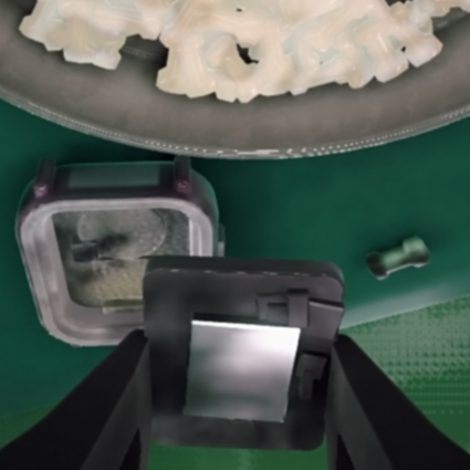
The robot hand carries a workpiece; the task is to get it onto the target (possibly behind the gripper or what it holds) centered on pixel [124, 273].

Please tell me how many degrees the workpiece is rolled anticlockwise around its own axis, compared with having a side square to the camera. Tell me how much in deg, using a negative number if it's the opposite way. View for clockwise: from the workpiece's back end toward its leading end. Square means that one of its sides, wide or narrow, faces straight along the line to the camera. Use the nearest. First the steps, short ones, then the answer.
Across its leading end, its midline runs from (147, 348) to (331, 355)
Square to the camera, that would run from (147, 349) to (331, 353)
So it's rolled about 1° clockwise
Answer: -1
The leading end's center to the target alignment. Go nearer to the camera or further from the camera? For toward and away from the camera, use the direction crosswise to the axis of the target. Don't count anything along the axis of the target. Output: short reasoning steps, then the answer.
Leading end at (239, 351), target at (124, 273)
Gap along the axis ≈ 23.3 mm
Pushed straight on, it lands at (229, 238)
Its miss has a component of 32.8 px nearer to the camera
Scale that way ≈ 3.42 px/mm
Offset = 32.8 / 3.42 = 9.6 mm
Answer: Further
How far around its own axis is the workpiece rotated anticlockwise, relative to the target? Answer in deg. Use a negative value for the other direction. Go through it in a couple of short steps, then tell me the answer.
Across its leading end, its midline runs from (147, 348) to (331, 355)
Matched to the target, that would run from (147, 349) to (331, 354)
So it's rolled about 1° clockwise
Answer: -1
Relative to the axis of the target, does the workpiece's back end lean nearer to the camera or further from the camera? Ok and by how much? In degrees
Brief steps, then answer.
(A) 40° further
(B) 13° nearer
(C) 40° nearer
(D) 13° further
If it were straight, the workpiece would be seen about 59° from end-on
It's seen about 46° from end-on
Its back end leans 59 - 46 = 13° nearer to the camera, so its leading end points further from the camera
Answer: B
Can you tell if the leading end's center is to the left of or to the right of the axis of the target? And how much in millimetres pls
19.6 mm right
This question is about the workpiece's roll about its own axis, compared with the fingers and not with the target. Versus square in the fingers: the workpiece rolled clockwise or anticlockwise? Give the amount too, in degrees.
1° clockwise
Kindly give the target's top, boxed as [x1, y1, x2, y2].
[33, 202, 201, 334]
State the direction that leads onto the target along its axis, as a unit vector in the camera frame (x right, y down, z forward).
[-0.08, -0.66, 0.75]
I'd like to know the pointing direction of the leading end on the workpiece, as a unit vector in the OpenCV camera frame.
[0.01, -0.48, 0.88]
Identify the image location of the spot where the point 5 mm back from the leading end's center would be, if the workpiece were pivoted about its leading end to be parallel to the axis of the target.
(242, 381)
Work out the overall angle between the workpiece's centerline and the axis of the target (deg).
14
